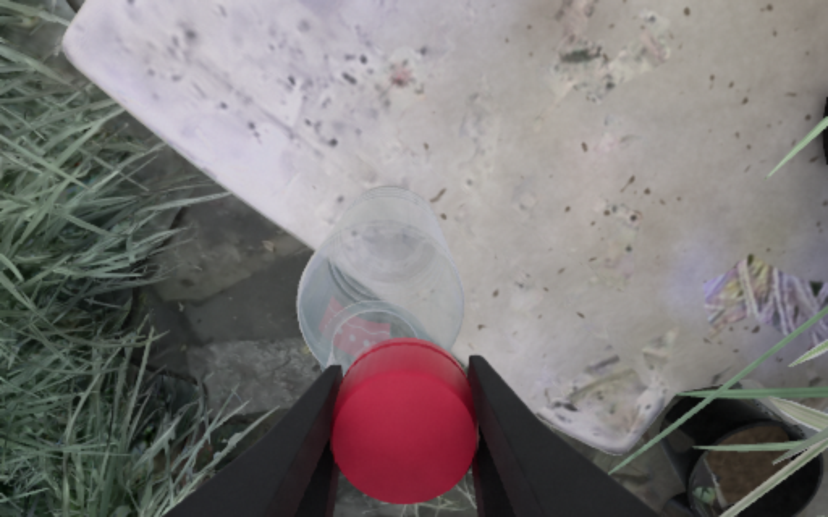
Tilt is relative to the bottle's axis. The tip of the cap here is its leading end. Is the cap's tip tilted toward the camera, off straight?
No.

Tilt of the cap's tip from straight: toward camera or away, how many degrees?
Away, 4°

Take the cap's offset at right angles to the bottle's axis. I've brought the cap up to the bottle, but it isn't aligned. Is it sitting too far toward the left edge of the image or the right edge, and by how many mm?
The right edge, 9 mm
